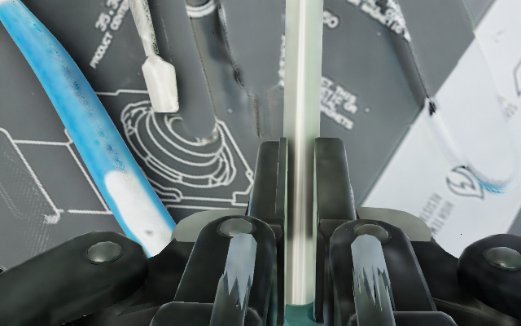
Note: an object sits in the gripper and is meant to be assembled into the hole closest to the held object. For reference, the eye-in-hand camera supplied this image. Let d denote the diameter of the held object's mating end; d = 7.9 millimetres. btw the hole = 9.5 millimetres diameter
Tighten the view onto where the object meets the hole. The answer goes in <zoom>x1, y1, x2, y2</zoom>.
<zoom>200, 126, 400, 326</zoom>
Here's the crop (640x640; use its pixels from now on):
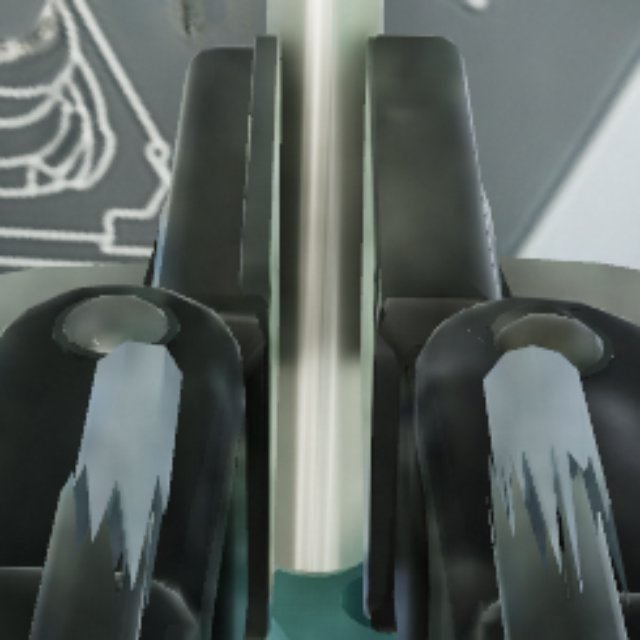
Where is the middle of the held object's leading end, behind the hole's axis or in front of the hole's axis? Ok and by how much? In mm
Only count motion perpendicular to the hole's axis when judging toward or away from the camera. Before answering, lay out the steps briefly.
Leading end at x=312, y=559, hole at x=408, y=602
Gap along the axis ≈ 2.1 mm
Pushed straight in, it lands at x=311, y=586
Its miss has a component of 10.6 px away from the viewer
Scale that way ≈ 6.9 px/mm
Offset = 10.6 / 6.9 = 1.5 mm
Final answer: Behind, 1.5 mm
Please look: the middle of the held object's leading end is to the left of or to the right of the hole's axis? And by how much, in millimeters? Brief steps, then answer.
Leading end at x=312, y=559, hole at x=408, y=602
Gap along the axis ≈ 2.1 mm
Pushed straight in, it lands at x=311, y=586
Its miss has a component of 96.9 px to the left
Scale that way ≈ 14.21 px/mm
Offset = 96.9 / 14.21 = 6.8 mm
Final answer: Left, 6.8 mm
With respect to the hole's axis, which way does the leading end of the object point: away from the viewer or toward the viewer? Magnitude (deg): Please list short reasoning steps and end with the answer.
If it were straight, the object would be seen about 63° from end-on
It's seen about 68° from end-on
Its back end leans 68 - 63 = 5° away from the viewer, so its leading end points toward the viewer
Final answer: Toward, 5 deg
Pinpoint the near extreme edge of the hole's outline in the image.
x=409, y=636
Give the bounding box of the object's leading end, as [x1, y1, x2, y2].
[256, 539, 368, 581]
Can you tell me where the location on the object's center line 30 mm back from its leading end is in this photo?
x=322, y=143
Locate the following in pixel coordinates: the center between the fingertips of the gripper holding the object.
x=320, y=174
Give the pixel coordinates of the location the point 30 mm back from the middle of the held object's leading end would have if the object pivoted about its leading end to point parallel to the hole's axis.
x=321, y=152
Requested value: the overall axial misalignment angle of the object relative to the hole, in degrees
6 deg
